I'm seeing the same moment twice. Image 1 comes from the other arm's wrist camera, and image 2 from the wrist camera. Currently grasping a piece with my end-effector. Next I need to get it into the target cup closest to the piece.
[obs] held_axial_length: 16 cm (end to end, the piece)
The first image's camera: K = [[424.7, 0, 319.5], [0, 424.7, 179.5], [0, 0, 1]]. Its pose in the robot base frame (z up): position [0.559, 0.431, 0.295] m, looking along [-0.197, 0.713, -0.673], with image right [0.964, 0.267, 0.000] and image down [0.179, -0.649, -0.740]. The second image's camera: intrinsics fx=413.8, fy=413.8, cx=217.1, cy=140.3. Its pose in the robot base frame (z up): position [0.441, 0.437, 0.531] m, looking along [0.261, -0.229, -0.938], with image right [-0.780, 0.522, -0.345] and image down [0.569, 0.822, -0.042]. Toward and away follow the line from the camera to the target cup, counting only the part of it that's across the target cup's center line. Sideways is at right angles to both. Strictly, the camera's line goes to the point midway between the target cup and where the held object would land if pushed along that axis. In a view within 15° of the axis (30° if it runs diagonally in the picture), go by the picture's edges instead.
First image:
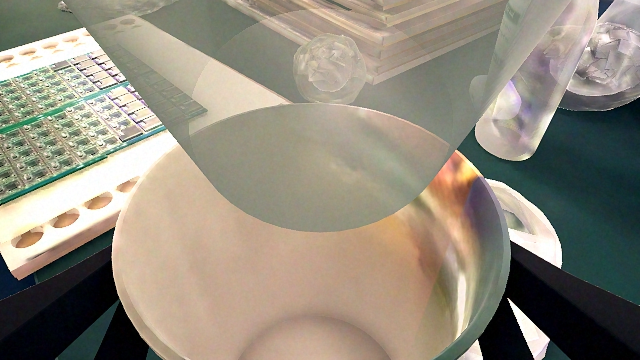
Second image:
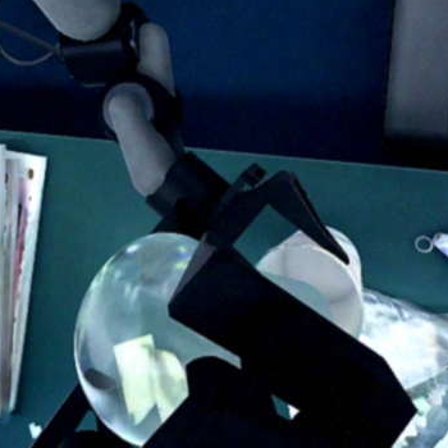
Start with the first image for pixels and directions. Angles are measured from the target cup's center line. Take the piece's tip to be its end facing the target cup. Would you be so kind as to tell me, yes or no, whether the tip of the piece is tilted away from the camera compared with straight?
Yes
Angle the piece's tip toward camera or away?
toward
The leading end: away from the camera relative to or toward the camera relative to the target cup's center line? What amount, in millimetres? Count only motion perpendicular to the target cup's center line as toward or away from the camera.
3.2 mm away
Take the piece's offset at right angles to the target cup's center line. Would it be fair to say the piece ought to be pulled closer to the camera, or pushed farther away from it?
pulled
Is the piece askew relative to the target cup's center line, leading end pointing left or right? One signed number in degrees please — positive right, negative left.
0.7
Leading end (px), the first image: (320,106)
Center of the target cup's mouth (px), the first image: (312,204)
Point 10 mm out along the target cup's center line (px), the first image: (312,172)
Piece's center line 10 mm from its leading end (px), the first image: (320,73)
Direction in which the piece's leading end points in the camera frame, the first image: [0.01, 0.41, 0.91]
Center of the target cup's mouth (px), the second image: (300,304)
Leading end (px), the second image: (296,321)
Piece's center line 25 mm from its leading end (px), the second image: (278,322)
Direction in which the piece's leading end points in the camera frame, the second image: [0.59, 0.30, 0.75]
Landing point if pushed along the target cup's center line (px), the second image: (302,309)
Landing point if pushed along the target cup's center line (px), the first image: (320,195)
